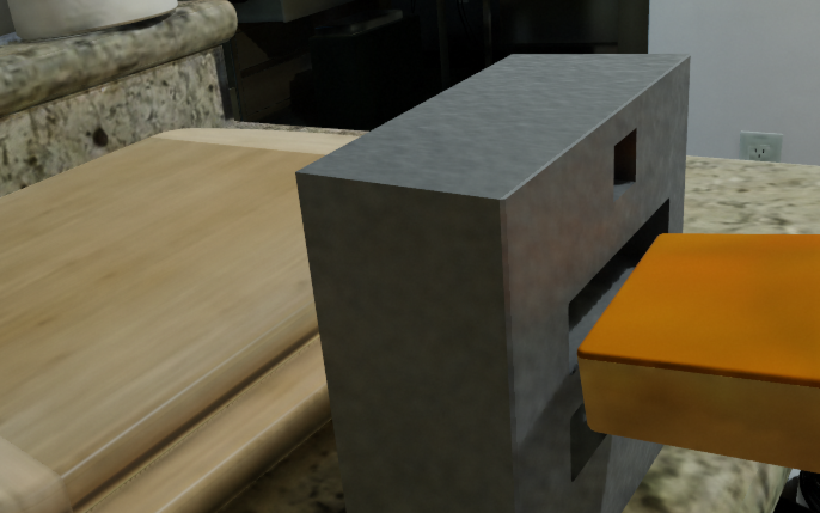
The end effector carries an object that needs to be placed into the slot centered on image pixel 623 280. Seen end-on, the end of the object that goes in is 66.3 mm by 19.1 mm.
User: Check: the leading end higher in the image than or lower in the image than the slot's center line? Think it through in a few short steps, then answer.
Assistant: Leading end at (624, 321), slot at (623, 280)
Gap along the axis ≈ 8.5 mm
Pushed straight in, it lands at (586, 312)
Its miss has a component of 39.2 px down in the image
Scale that way ≈ 4.0 px/mm
Offset = 39.2 / 4.0 = 9.8 mm
Final answer: lower

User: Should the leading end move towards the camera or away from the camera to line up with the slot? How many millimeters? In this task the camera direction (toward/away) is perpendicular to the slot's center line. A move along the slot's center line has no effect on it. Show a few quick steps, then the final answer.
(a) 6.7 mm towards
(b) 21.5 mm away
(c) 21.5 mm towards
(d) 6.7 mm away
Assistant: Leading end at (624, 321), slot at (623, 280)
Gap along the axis ≈ 8.5 mm
Pushed straight in, it lands at (586, 312)
Its miss has a component of 29.4 px towards the camera
Scale that way ≈ 1.37 px/mm
Offset = 29.4 / 1.37 = 21.5 mm
Final answer: b

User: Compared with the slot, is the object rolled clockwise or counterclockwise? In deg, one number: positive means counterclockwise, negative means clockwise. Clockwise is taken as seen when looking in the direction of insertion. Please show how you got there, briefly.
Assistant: Across its leading end, its midline runs from (619, 283) to (629, 357)
Matched to the slot, that would run from (619, 284) to (629, 356)
So it's rolled about 2° clockwise
Final answer: -2

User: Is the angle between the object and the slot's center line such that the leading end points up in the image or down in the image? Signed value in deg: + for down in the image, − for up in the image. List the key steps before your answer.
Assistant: Leading end at (624, 321)
30 mm back along its center line: (782, 333)
If it were straight, that would be at (780, 355)
The difference has a component of 21.9 px up in the image
At about 4.86 px/mm, that's 21.9 / 4.86 = 4.5 mm
Its back end leans asin(4.5 / 30) = 9° that way, so its leading end points down in the image
Final answer: 9

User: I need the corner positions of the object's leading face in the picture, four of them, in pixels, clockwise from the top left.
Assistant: (658, 232), (665, 299), (582, 431), (570, 349)

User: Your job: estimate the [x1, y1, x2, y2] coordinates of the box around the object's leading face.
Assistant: [570, 232, 665, 431]

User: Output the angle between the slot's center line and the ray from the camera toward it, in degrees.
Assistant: 73°

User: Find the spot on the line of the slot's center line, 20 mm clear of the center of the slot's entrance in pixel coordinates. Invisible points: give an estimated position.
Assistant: (711, 296)

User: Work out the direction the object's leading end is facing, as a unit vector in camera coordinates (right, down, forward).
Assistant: [-0.71, 0.00, 0.70]

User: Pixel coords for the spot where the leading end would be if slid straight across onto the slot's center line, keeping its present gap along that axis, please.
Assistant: (659, 286)
